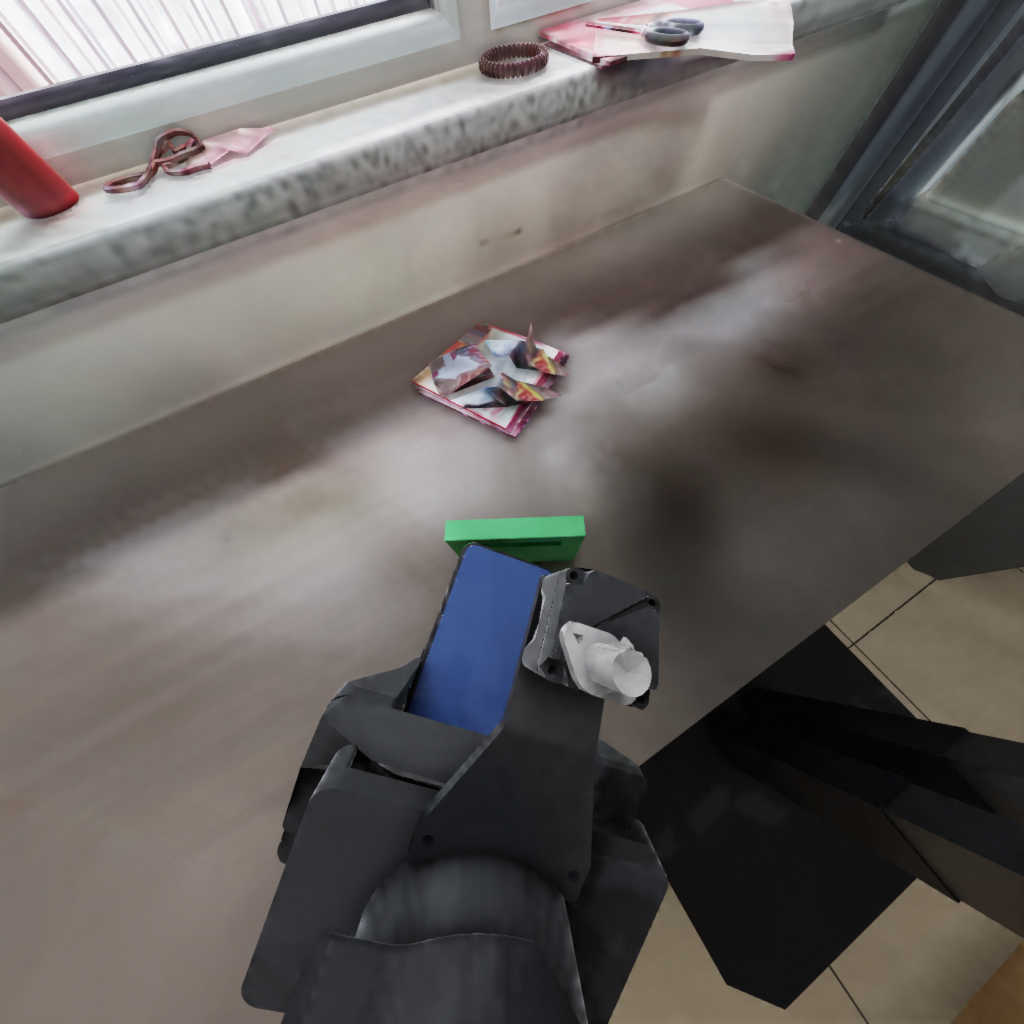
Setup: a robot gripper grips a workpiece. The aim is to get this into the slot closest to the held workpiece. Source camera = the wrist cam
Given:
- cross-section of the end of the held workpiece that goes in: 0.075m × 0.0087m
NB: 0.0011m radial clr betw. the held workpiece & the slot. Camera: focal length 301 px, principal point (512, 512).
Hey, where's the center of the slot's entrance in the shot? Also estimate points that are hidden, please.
(515, 544)
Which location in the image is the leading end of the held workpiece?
(512, 556)
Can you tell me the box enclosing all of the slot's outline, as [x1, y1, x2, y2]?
[468, 541, 564, 548]
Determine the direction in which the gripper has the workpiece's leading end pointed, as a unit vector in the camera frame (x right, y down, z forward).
[0.24, -0.81, 0.54]
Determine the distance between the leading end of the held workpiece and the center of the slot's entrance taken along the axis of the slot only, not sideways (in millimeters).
12
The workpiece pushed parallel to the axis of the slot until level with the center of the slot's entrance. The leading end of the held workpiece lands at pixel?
(512, 541)
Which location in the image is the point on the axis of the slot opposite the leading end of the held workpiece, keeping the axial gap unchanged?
(516, 559)
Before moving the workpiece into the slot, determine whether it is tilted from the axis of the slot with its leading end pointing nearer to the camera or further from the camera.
further
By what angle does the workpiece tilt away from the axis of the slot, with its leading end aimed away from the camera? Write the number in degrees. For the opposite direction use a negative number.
+10
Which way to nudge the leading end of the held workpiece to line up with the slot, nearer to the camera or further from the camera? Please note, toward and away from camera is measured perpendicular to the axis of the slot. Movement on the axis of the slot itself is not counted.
further
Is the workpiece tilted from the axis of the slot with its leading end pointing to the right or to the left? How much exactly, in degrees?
14° right
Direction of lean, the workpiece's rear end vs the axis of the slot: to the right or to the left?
left
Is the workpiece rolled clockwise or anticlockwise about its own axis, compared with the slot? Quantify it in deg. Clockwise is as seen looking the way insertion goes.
19° clockwise
